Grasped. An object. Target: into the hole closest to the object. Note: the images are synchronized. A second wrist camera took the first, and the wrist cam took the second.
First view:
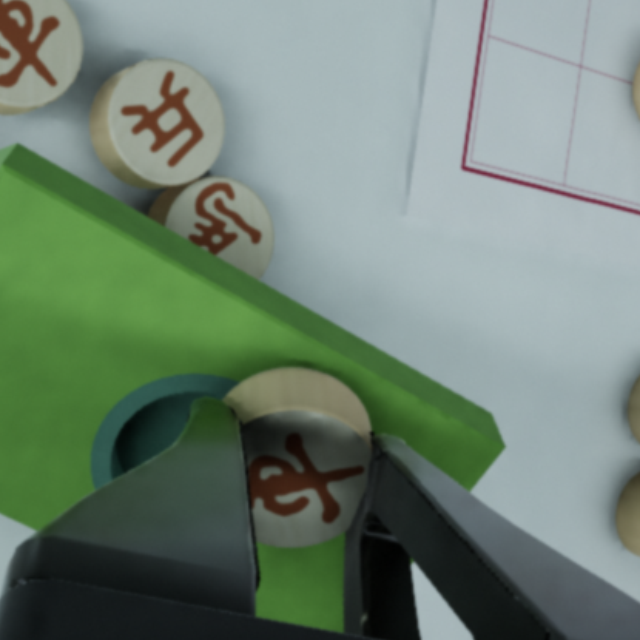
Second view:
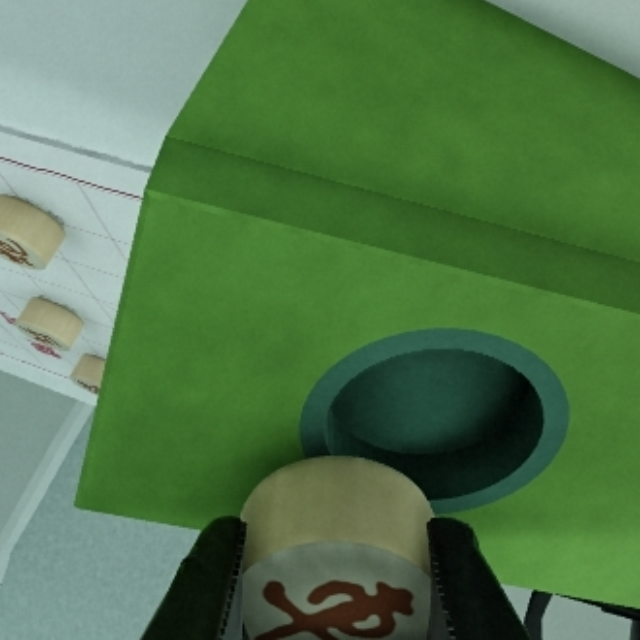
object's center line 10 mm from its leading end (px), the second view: (336, 596)
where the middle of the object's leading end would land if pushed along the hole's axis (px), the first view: (288, 419)
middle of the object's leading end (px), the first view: (289, 433)
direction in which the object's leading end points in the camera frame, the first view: [-0.06, -0.49, 0.87]
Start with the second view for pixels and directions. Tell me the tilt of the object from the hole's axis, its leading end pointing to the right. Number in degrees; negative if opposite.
+1
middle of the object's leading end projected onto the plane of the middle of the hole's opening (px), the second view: (337, 492)
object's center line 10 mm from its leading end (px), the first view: (292, 472)
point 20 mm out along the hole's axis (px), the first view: (190, 541)
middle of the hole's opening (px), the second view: (434, 429)
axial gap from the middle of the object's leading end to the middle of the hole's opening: 4.4 mm
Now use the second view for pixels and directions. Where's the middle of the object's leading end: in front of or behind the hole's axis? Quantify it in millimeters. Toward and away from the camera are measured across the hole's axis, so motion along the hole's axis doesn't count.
behind, 10.9 mm
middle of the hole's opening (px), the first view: (197, 467)
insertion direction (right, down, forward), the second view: [-0.02, -0.51, 0.86]
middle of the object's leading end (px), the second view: (337, 522)
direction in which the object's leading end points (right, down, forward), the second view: [0.01, -0.44, 0.90]
